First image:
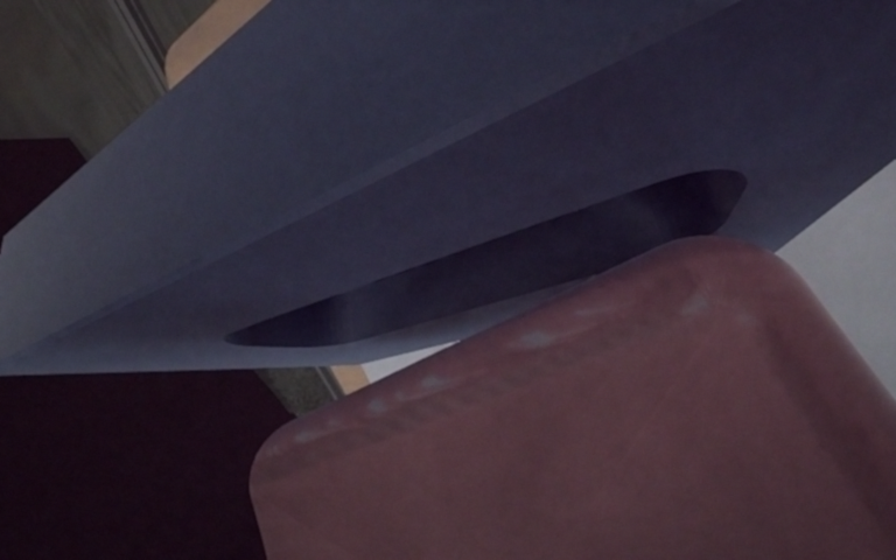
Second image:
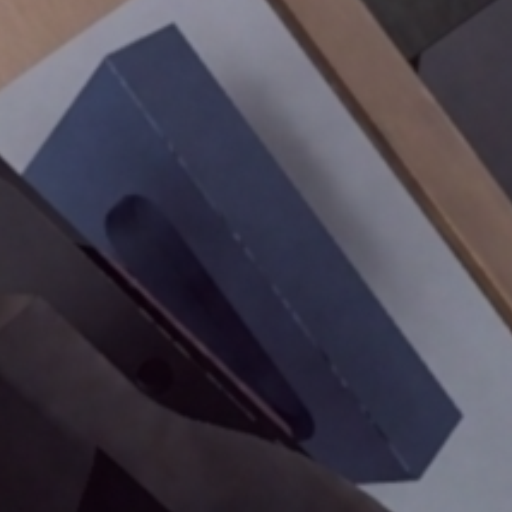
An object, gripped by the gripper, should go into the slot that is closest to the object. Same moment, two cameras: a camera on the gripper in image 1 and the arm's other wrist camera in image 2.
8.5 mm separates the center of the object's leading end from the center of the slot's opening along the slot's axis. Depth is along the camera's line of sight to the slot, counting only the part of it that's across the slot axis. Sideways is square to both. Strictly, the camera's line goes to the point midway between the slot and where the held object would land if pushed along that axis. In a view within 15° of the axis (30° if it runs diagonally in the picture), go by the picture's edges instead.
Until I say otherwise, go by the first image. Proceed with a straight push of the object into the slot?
Not yet. Swing the object's tail end 12.1 degrees to the left, pivoting on its leading end. Then slide it straight in.
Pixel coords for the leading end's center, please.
[450, 349]
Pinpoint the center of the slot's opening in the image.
[440, 296]
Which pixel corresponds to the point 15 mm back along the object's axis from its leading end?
[490, 450]
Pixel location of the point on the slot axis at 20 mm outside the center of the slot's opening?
[463, 430]
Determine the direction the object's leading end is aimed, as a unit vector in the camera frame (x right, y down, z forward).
[-0.37, -0.89, 0.28]
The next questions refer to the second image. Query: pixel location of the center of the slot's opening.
[204, 323]
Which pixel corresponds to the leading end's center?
[184, 342]
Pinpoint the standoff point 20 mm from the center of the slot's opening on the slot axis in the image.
[153, 368]
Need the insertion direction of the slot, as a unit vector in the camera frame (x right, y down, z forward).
[0.67, -0.49, 0.56]
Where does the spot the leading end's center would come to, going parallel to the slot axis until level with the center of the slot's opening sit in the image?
[205, 323]
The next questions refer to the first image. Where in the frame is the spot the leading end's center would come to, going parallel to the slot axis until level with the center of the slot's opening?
[441, 295]
